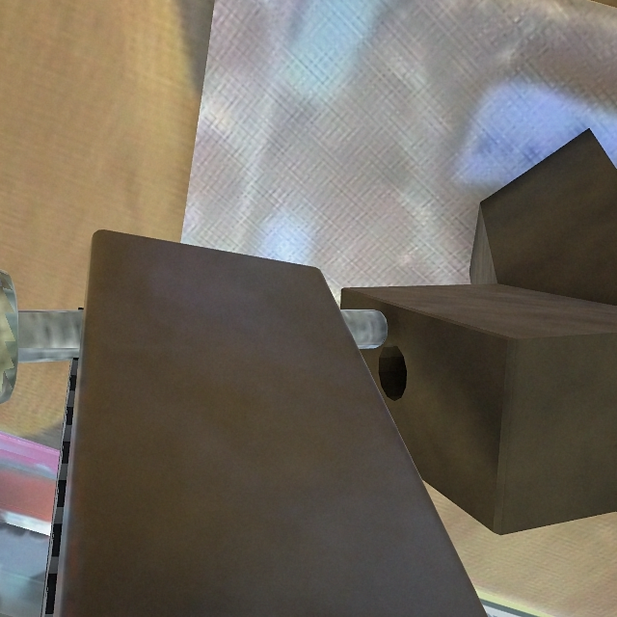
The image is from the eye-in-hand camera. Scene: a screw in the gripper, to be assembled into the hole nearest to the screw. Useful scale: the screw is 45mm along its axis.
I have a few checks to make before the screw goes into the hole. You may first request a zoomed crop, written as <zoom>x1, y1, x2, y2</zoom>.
<zoom>250, 200, 530, 480</zoom>
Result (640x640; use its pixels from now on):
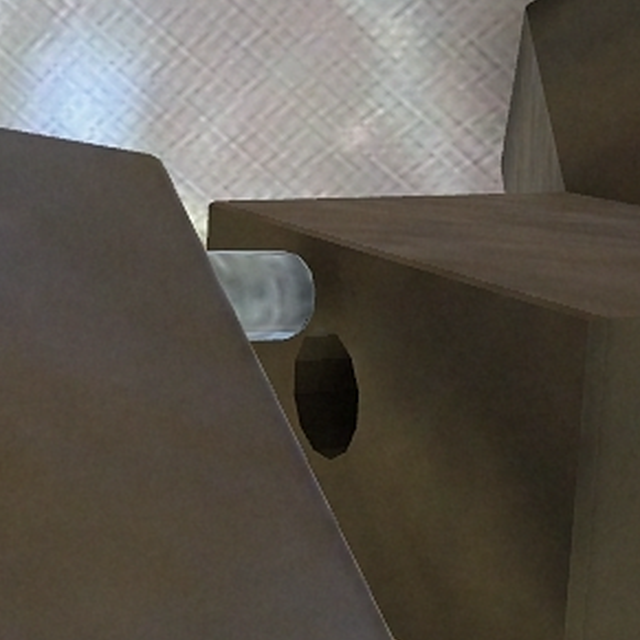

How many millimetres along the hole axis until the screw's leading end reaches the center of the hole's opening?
1.8 mm

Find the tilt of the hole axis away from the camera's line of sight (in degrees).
61

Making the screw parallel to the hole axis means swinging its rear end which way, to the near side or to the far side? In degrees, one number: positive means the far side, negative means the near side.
10

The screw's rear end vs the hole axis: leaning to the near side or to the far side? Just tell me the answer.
Near side

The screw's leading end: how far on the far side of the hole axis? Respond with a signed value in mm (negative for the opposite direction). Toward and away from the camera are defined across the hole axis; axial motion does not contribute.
-0.5

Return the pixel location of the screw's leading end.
(292, 294)

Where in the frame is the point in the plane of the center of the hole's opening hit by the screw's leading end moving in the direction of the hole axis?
(321, 292)

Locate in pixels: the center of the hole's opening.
(324, 393)

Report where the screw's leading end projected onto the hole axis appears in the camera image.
(295, 395)

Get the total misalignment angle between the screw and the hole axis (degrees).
10
